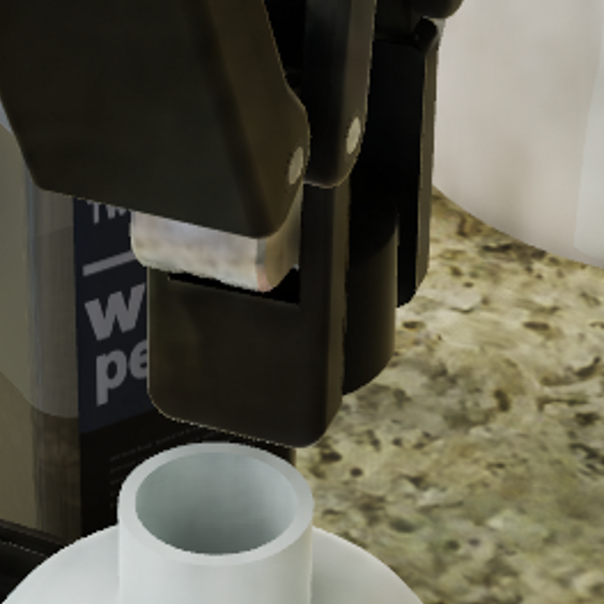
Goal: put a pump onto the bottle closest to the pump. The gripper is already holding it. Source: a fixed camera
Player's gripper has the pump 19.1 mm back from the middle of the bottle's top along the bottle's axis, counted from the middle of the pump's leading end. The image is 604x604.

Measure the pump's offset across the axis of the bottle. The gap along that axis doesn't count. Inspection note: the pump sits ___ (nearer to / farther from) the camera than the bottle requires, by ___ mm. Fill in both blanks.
Farther from, 7.3 mm

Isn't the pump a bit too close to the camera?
No

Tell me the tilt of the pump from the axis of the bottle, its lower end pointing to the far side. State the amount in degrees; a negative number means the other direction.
-0.9

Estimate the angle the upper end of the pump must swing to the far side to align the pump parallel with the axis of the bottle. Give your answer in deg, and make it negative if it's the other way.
-0.9
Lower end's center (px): [281, 342]
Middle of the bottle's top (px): [216, 501]
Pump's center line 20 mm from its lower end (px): [282, 203]
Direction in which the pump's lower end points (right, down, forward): [-0.02, 0.82, 0.57]
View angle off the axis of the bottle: 51.2°
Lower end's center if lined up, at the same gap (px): [216, 377]
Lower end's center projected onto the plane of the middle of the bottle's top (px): [279, 465]
